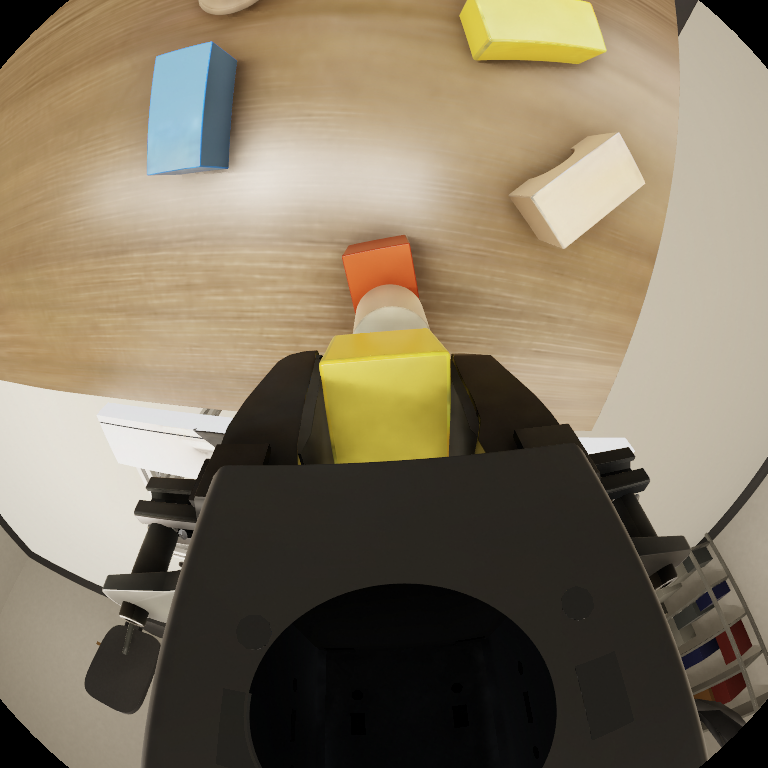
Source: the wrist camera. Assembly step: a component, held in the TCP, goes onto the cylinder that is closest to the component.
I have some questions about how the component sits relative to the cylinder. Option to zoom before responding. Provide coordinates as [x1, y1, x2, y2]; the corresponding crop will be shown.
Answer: [280, 250, 520, 490]
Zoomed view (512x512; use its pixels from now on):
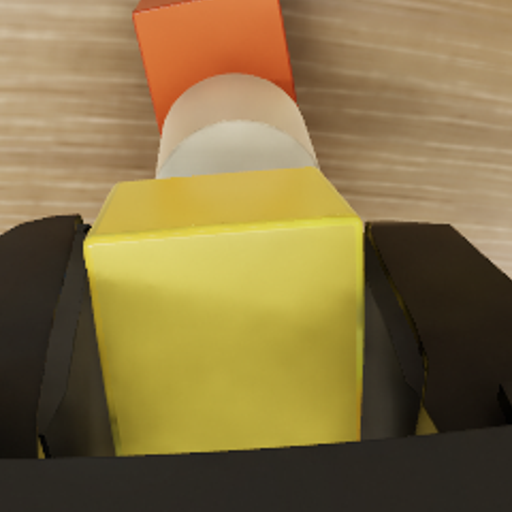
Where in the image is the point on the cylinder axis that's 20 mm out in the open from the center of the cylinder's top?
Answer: (243, 262)
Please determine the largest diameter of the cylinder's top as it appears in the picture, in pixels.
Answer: 174 px
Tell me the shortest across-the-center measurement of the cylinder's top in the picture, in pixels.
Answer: 157 px
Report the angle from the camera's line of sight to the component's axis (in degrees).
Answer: 18°
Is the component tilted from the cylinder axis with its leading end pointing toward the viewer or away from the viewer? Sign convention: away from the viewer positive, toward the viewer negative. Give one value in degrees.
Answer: 12
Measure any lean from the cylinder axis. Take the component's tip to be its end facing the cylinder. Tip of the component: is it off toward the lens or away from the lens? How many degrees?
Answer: Away from the lens, 12°
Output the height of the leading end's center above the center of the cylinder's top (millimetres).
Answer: 21.6 mm
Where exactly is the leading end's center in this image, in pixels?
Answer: (223, 271)
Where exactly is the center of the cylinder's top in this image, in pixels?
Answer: (239, 203)
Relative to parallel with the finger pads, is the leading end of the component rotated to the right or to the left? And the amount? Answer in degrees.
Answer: 0°
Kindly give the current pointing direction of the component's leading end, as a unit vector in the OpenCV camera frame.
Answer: [-0.03, -0.33, 0.94]
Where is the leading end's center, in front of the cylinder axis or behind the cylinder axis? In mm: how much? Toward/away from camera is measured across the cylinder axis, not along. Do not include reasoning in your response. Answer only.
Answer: behind, 0.5 mm
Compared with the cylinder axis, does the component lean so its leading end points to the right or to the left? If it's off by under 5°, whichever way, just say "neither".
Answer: neither
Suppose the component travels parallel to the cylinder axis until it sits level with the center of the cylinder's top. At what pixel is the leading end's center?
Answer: (221, 207)
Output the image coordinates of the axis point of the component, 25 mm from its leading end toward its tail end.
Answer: (230, 341)
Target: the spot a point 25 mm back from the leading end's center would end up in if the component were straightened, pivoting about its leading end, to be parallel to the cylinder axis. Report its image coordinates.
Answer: (226, 381)
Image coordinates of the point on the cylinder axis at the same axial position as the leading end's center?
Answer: (244, 267)
